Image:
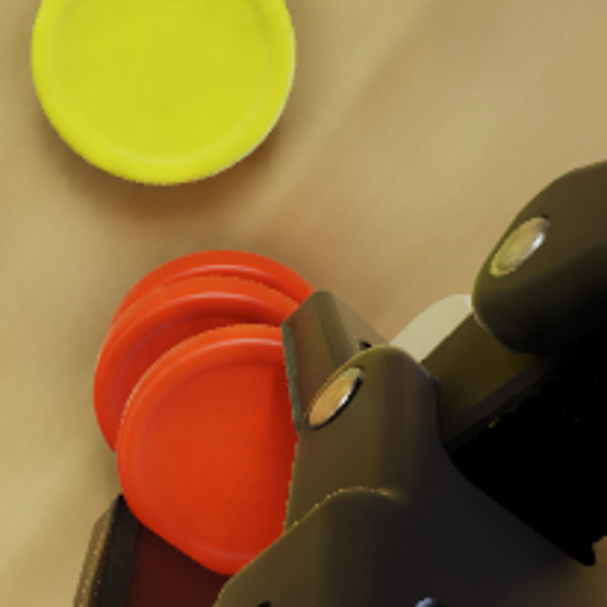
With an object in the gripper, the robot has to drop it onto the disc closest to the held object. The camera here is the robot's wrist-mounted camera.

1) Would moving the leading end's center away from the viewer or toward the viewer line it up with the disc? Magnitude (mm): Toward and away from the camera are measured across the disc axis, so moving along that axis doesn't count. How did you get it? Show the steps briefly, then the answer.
Leading end at x=250, y=446, disc at x=215, y=403
Gap along the axis ≈ 8.7 mm
Pushed straight on, it lands at x=246, y=408
Its miss has a component of 6.9 px away from the viewer
Scale that way ≈ 6.54 px/mm
Offset = 6.9 / 6.54 = 1.1 mm
Final answer: toward, 1.1 mm
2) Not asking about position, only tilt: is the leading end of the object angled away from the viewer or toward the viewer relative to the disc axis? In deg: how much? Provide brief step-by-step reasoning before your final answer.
Leading end at x=250, y=446
10 mm back along its center line: x=252, y=480
If it were straight, that would be at x=255, y=495
The difference has a component of 13.5 px toward the viewer
At about 6.97 px/mm, that's 13.5 / 6.97 = 1.9 mm
Its tail end leans asin(1.9 / 10) = 11° that way, so its leading end points away from the viewer
Final answer: away, 11 degrees
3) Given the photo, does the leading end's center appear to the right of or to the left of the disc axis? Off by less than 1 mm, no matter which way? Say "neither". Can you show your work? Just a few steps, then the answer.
Leading end at x=250, y=446, disc at x=215, y=403
Gap along the axis ≈ 8.7 mm
Pushed straight on, it lands at x=246, y=408
Its miss has a component of 30.3 px to the right
Scale that way ≈ 7.79 px/mm
Offset = 30.3 / 7.79 = 3.9 mm
Final answer: right
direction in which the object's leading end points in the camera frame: [-0.08, -0.12, 0.99]
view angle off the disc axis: 32 degrees
